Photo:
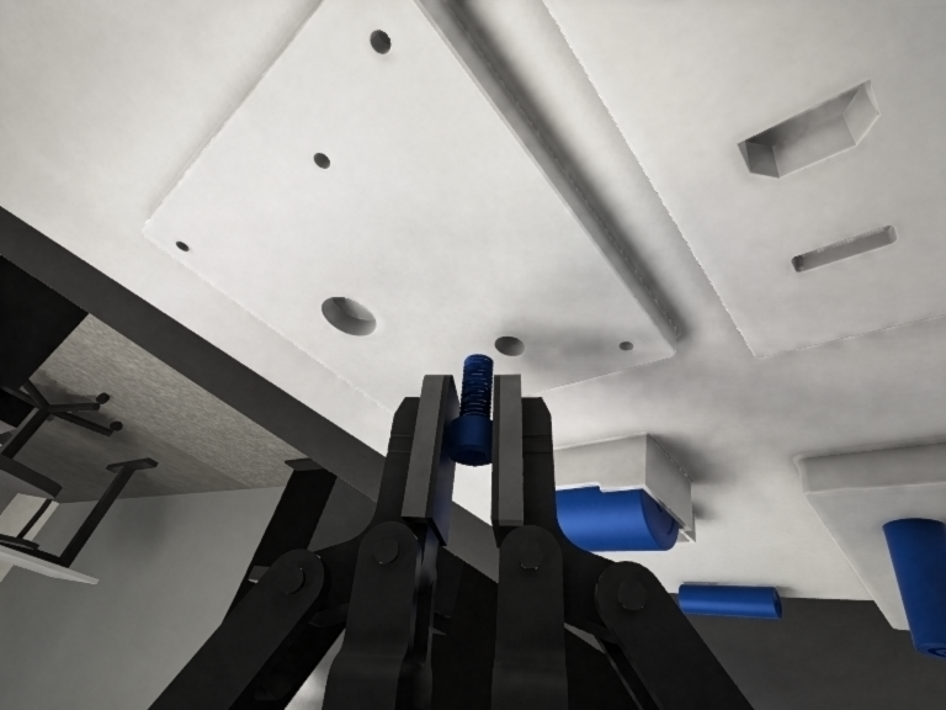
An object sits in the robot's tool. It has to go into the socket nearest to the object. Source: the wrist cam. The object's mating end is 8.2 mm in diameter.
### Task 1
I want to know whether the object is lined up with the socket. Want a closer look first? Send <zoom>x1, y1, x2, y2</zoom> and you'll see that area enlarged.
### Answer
<zoom>410, 310, 600, 500</zoom>
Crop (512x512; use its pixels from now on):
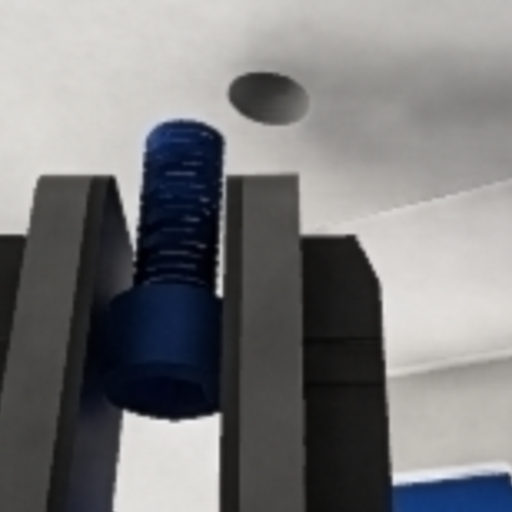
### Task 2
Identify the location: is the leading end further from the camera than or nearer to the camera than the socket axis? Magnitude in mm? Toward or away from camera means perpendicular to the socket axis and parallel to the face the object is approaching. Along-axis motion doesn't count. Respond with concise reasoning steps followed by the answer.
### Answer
Leading end at [185, 139], socket at [269, 100]
Gap along the axis ≈ 9.2 mm
Pushed straight in, it lands at [204, 72]
Its miss has a component of 11.1 px nearer to the camera
Scale that way ≈ 5.76 px/mm
Offset = 11.1 / 5.76 = 1.9 mm
=> 1.9 mm nearer
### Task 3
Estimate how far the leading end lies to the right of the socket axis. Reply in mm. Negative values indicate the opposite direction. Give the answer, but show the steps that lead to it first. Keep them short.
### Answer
Leading end at [185, 139], socket at [269, 100]
Gap along the axis ≈ 9.2 mm
Pushed straight in, it lands at [204, 72]
Its miss has a component of 70.3 px to the left
Scale that way ≈ 9.32 px/mm
Offset = 70.3 / 9.32 = 7.5 mm
=> -7.5
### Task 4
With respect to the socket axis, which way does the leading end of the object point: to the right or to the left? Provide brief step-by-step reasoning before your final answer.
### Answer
Leading end at [185, 139]
20 mm back along its center line: [172, 311]
If it were straight, that would be at [139, 304]
The difference has a component of 34.1 px to the right
At about 10.63 px/mm, that's 34.1 / 10.63 = 3.2 mm
Its tail end leans asin(3.2 / 20) = 9° that way, so its leading end points to the left
=> Left
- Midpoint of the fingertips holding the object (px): [173, 285]
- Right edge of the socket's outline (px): [309, 110]
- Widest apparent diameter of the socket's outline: 83 px
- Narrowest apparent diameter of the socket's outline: 51 px
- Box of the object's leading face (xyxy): [145, 115, 225, 162]
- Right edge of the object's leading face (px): [225, 144]
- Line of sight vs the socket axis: 52°
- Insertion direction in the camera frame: [0.22, -0.78, 0.59]
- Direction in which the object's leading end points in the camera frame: [0.07, -0.81, 0.59]
